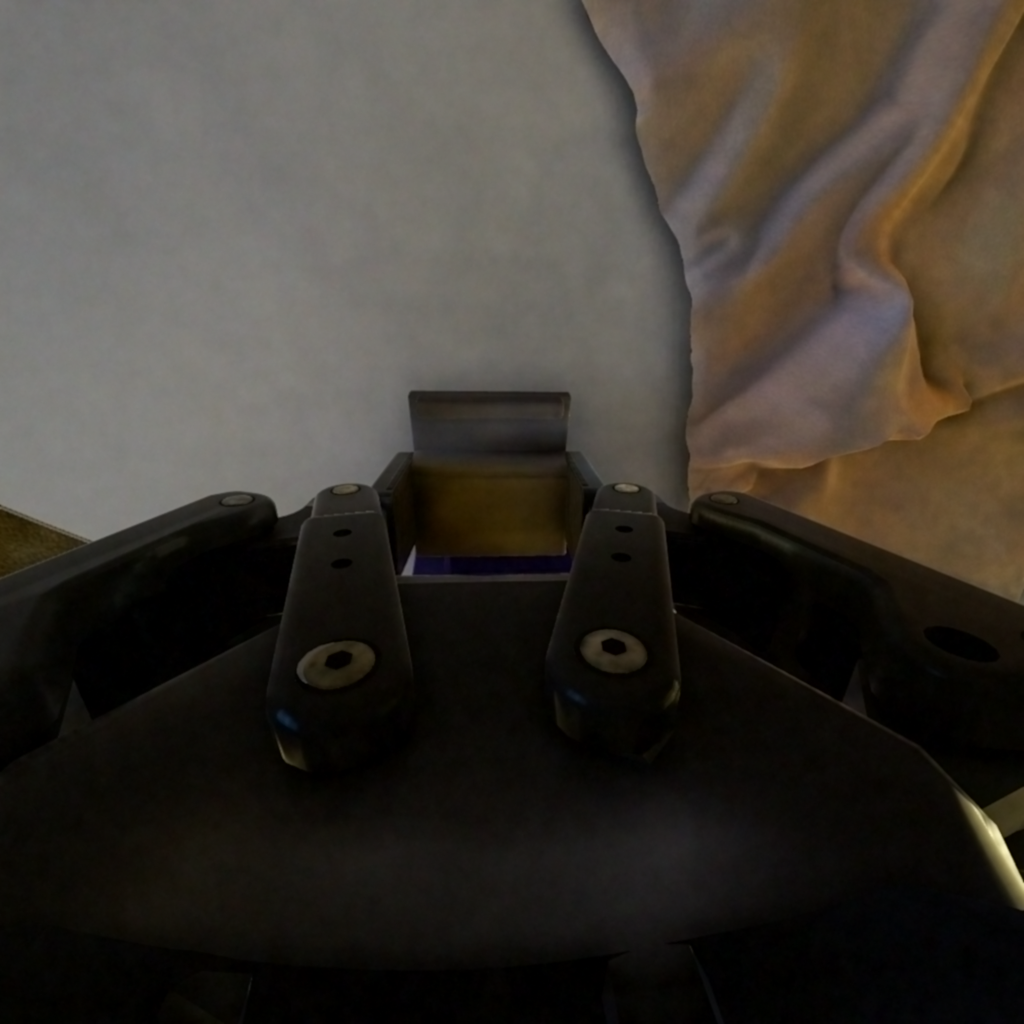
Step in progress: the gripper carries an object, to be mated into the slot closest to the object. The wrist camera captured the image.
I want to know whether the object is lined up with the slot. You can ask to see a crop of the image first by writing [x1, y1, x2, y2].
[330, 370, 650, 690]
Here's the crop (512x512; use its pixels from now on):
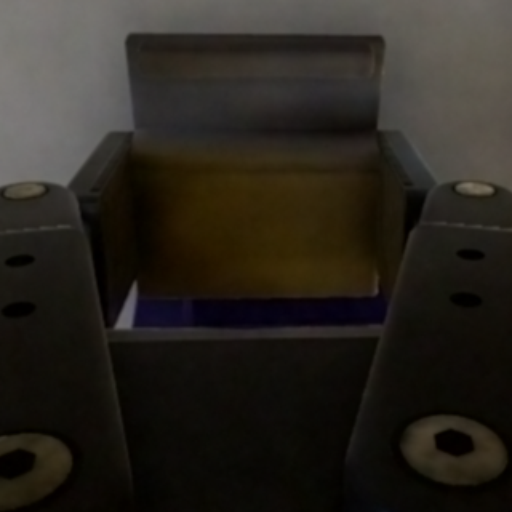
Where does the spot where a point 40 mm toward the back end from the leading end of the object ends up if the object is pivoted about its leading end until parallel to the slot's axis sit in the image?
(254, 80)
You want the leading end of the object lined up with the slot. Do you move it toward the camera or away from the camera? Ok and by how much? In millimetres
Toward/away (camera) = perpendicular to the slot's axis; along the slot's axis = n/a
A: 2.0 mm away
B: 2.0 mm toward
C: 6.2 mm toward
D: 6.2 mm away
A
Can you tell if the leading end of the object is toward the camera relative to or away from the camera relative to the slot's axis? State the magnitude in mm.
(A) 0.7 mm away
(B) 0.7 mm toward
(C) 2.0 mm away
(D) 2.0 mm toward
D
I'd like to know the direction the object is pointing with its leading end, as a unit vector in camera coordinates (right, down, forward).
[-0.03, 0.81, 0.58]
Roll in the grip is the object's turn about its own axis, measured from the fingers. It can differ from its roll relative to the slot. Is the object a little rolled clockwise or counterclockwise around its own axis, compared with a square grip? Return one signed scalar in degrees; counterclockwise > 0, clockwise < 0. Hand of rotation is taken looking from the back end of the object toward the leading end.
1
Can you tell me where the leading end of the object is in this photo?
(257, 267)
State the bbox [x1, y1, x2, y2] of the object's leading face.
[136, 235, 377, 302]
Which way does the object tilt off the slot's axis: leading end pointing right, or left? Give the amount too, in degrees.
left, 1 degree
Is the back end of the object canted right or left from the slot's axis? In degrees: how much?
right, 1 degree
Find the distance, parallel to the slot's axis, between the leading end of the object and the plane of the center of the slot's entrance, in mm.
6.9 mm
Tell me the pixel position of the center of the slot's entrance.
(294, 285)
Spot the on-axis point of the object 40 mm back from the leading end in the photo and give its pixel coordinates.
(257, 69)
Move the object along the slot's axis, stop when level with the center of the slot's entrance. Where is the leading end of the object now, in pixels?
(257, 292)
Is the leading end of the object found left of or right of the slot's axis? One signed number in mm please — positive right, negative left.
-7.4
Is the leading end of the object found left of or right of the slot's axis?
left
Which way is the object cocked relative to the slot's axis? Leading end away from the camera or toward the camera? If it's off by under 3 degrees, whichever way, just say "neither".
toward
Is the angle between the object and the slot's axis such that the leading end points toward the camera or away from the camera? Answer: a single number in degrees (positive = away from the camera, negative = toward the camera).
-5
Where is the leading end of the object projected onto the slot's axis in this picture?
(295, 260)
